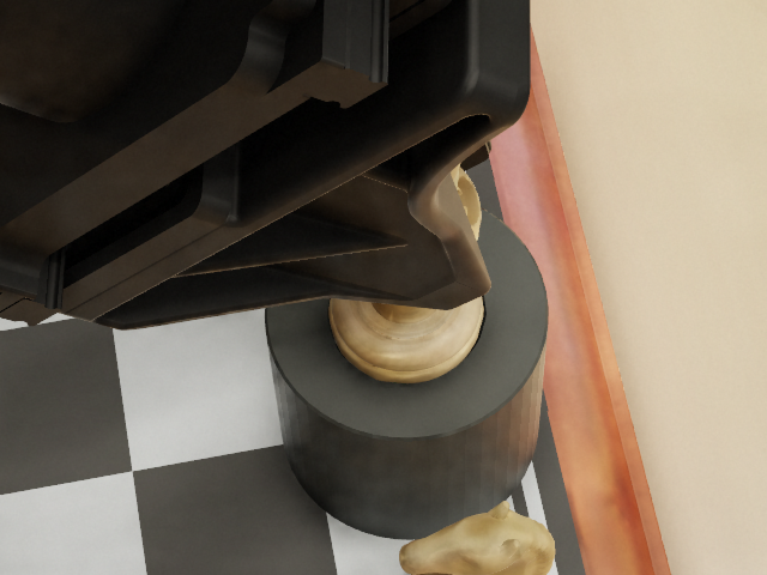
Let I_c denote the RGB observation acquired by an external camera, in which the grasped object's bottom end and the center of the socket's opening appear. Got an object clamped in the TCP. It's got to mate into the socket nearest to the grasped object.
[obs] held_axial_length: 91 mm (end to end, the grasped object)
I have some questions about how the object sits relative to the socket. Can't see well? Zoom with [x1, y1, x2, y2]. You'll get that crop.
[220, 170, 550, 500]
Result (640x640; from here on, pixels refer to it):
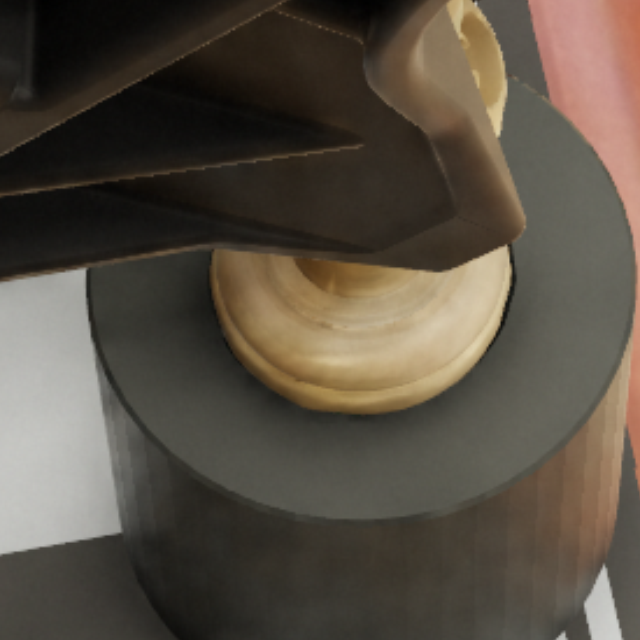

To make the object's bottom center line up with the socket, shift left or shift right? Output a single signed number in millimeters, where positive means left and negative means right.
-0.1

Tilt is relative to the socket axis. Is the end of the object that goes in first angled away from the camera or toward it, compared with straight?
away

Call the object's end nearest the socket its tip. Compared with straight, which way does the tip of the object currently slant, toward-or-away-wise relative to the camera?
Away from the camera

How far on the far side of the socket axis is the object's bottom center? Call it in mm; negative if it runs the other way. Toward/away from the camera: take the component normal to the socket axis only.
-1.6
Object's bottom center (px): (359, 279)
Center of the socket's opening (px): (360, 271)
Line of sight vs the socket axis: 27°
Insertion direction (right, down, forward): [0.02, 0.46, 0.89]
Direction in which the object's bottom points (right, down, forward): [0.00, 0.39, 0.92]
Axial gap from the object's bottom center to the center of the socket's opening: 1.5 mm
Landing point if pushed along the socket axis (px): (360, 286)
